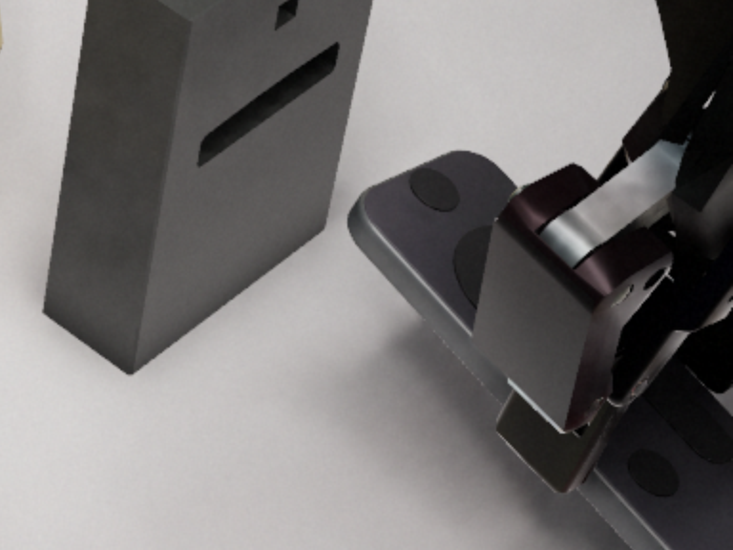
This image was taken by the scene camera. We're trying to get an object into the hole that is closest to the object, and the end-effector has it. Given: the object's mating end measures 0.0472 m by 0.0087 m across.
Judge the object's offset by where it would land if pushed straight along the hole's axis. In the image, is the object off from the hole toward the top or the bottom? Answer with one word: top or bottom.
top
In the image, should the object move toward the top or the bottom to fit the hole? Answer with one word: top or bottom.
bottom
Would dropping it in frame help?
Yes
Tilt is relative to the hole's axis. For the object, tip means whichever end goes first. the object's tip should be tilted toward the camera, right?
no
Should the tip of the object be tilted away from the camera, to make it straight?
Yes
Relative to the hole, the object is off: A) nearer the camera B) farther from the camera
B
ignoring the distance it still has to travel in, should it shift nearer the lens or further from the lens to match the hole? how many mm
nearer the lens, 6.5 mm
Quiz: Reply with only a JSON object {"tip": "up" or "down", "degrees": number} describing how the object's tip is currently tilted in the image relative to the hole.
{"tip": "up", "degrees": 13}
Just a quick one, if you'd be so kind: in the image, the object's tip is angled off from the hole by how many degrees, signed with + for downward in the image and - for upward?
-13°
